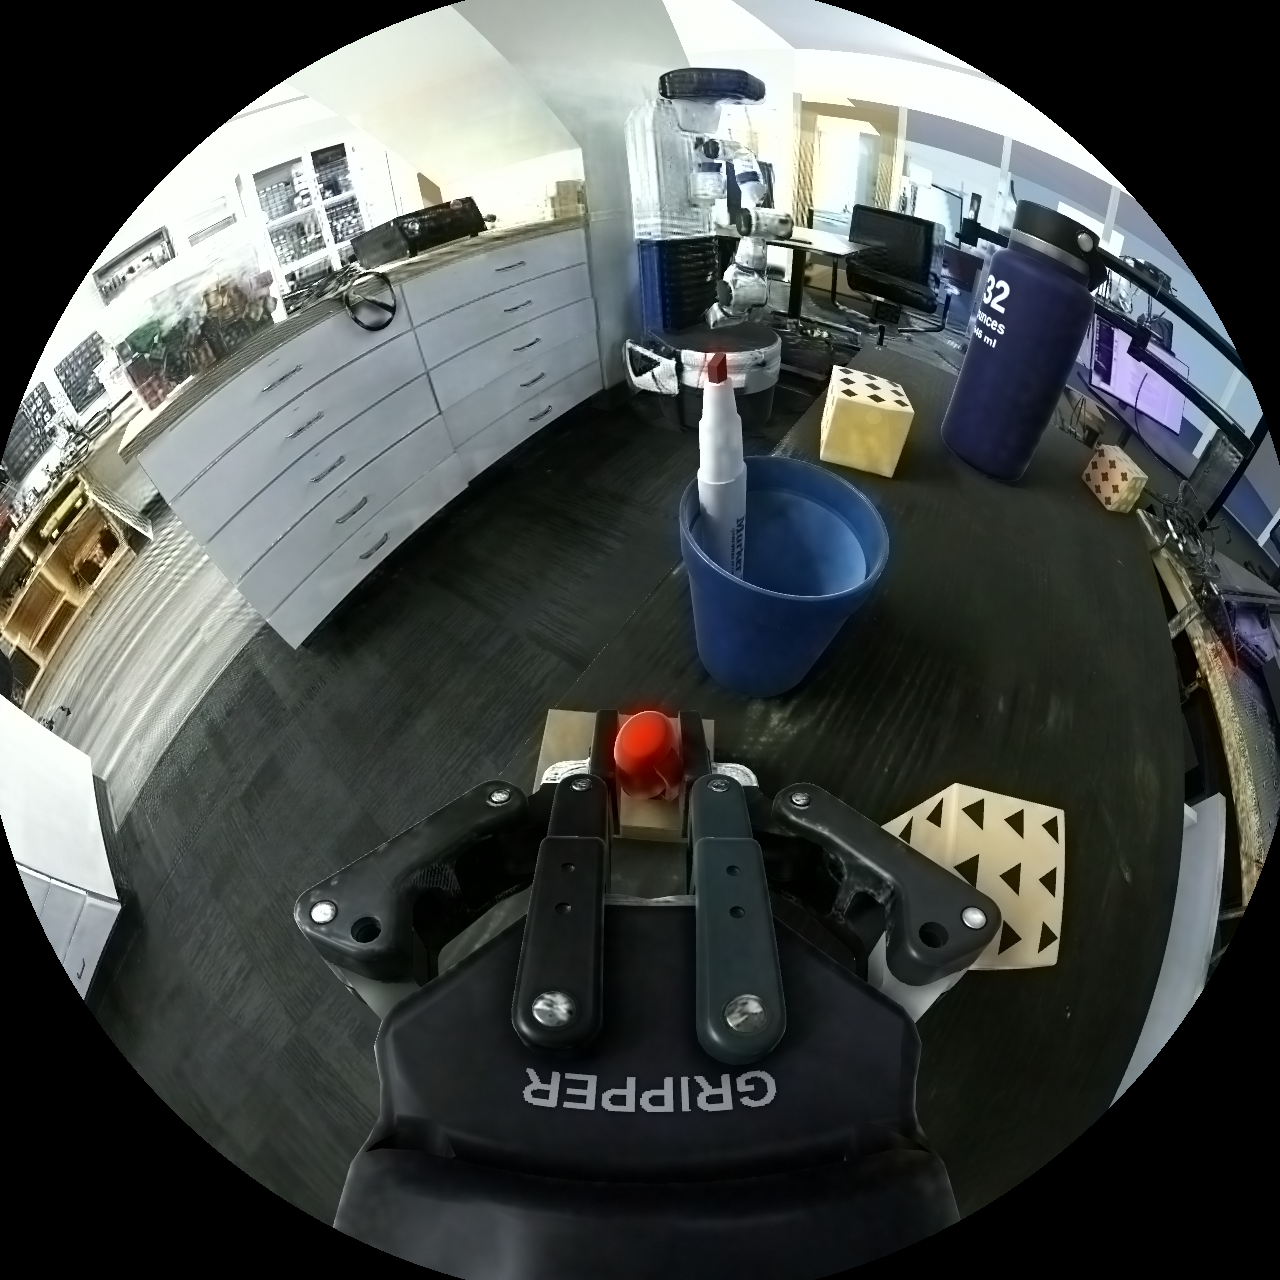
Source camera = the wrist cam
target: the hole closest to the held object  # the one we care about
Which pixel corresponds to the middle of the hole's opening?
(652,772)

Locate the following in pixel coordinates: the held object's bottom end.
(653,775)

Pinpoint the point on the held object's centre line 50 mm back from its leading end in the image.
(648,738)

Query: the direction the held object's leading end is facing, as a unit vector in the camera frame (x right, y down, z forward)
[0.05, 0.46, 0.89]

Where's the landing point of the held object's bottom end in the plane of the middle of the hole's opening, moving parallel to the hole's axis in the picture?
(653,778)

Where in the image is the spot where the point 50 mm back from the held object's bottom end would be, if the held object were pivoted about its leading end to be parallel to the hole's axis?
(646,718)

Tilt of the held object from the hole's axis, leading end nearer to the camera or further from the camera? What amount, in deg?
further, 6°

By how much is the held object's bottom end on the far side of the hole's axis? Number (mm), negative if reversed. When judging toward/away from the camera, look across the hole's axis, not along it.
-2

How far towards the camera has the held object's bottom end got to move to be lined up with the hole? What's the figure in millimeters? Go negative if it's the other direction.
-2
